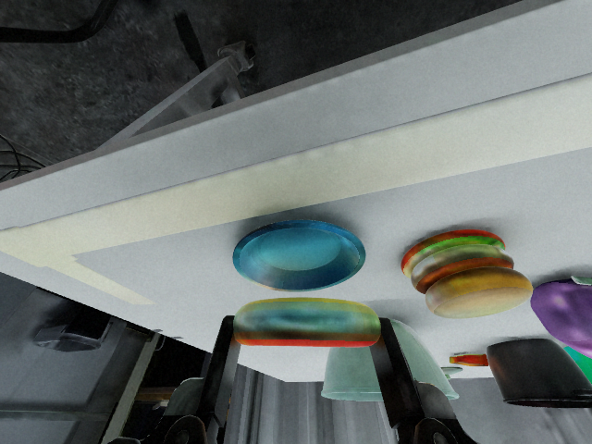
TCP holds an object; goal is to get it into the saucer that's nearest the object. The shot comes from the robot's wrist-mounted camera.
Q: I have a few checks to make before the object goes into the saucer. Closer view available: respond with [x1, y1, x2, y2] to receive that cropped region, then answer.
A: [170, 80, 490, 400]
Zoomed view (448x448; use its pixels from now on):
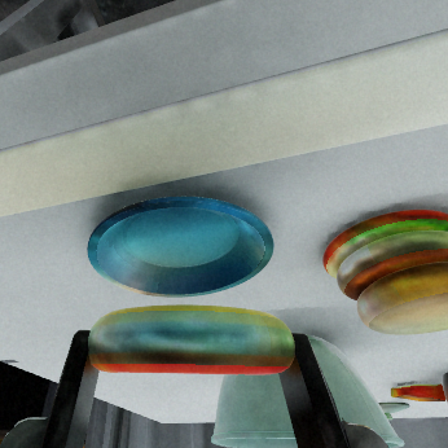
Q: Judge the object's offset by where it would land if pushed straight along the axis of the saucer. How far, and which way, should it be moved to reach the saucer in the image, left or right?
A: 4 mm left
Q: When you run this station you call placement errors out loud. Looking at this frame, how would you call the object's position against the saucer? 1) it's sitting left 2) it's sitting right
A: 2
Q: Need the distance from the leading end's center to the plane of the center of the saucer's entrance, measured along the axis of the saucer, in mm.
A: 40 mm
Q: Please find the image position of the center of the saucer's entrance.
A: [179, 258]
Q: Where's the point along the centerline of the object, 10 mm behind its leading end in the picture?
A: [190, 344]
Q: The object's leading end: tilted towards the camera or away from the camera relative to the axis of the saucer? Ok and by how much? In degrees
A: Towards, 13.8°
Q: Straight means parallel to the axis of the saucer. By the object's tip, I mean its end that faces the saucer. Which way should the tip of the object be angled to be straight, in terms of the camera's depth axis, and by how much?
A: Away from the camera, 13.8°
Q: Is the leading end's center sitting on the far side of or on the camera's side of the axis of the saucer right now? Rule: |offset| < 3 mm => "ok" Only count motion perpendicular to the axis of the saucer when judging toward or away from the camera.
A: Camera's side
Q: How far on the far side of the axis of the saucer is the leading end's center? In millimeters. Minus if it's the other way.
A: -22
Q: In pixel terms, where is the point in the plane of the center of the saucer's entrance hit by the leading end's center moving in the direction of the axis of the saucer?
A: [188, 234]
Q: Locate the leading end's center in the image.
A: [189, 316]
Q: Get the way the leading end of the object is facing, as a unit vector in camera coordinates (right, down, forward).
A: [0.02, -0.87, 0.48]
